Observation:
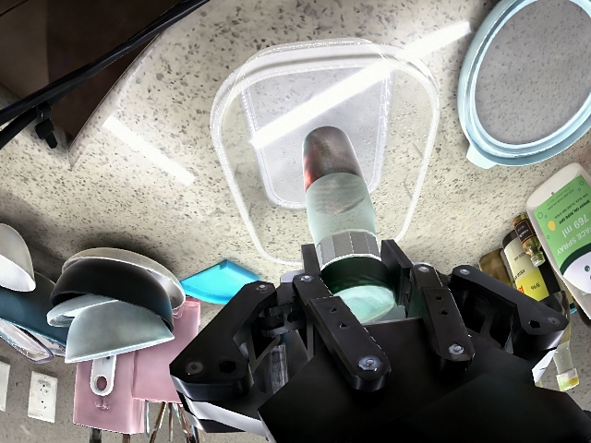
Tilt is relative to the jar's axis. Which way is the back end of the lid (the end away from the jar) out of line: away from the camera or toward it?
Toward it
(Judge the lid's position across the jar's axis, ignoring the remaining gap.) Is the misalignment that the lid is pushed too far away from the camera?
No
